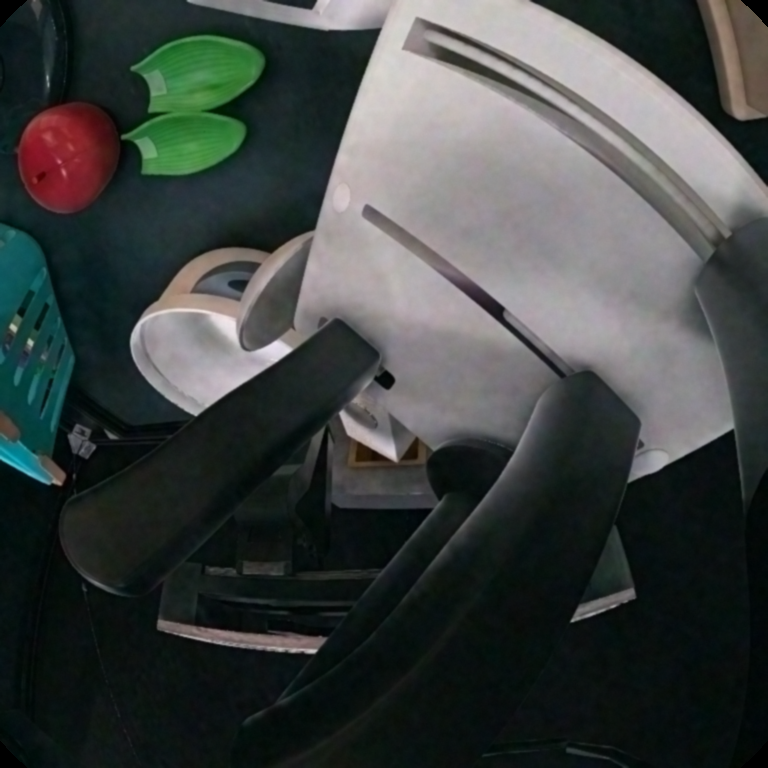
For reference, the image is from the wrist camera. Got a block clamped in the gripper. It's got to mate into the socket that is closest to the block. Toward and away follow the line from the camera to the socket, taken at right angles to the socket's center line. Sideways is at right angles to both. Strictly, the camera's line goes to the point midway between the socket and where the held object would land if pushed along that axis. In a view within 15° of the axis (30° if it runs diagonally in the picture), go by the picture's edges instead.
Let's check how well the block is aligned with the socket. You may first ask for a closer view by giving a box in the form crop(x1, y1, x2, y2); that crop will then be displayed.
crop(320, 370, 440, 490)
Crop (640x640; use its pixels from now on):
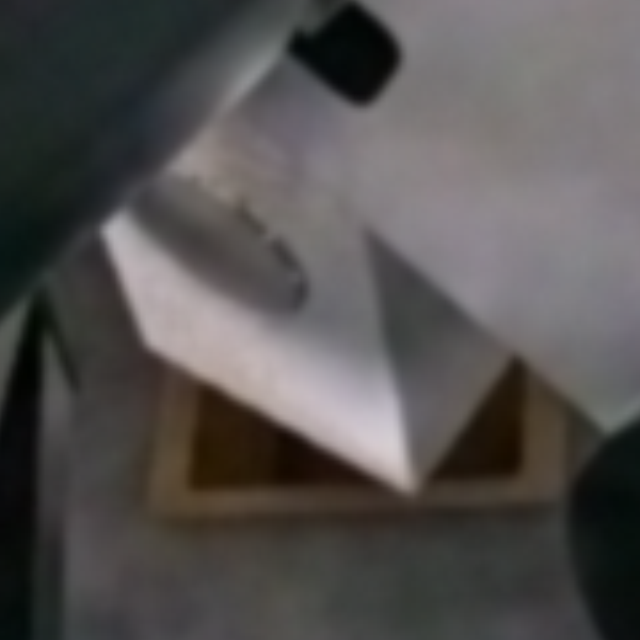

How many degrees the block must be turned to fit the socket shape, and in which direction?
28.3° counterclockwise

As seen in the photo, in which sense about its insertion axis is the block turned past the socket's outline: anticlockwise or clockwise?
clockwise

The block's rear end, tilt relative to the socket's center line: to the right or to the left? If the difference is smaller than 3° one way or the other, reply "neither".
Right

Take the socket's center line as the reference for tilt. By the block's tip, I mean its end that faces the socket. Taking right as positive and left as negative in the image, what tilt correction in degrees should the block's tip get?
11.7°

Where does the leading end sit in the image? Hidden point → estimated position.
[333, 344]

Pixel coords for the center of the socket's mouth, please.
[358, 380]

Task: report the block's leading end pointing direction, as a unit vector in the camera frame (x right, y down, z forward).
[0.12, 0.62, 0.78]

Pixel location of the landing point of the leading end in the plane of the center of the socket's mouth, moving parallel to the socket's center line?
[360, 380]

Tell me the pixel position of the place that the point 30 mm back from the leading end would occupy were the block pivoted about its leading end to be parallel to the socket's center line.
[221, 193]
